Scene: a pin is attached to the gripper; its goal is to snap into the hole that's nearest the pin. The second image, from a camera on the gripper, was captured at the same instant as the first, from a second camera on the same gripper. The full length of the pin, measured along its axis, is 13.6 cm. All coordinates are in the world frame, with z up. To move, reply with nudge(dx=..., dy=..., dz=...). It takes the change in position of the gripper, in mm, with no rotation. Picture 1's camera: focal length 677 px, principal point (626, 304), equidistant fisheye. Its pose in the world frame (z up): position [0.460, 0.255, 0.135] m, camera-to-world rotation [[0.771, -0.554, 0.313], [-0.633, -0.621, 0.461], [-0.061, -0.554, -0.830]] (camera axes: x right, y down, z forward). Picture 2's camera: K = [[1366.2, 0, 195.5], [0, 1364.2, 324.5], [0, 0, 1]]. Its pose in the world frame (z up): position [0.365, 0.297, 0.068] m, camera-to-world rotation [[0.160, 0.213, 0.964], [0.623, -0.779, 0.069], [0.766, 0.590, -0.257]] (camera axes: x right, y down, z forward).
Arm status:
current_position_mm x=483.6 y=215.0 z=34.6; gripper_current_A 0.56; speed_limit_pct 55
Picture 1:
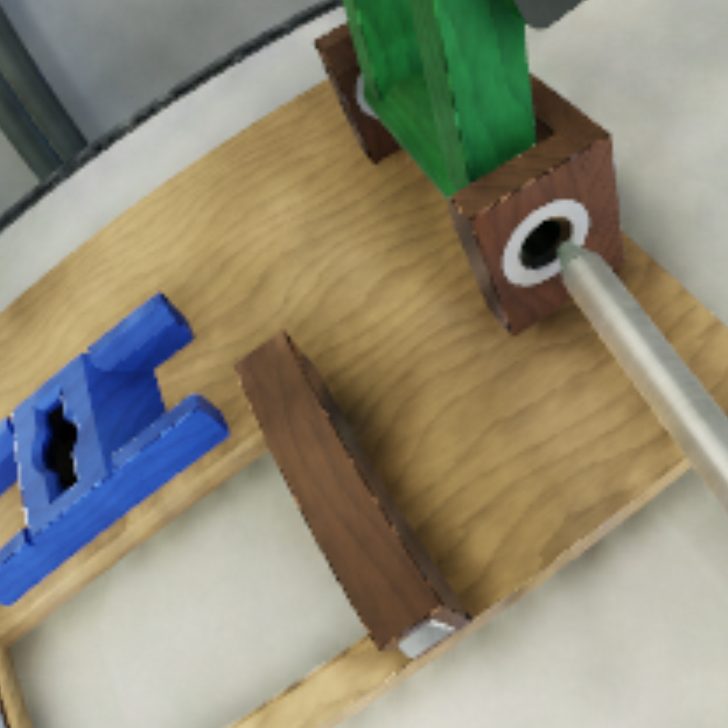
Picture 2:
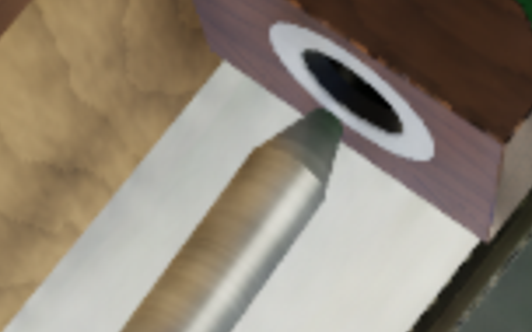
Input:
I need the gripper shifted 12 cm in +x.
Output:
nudge(dx=120.0, dy=0.0, dz=0.0)
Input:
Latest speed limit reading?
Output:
55%
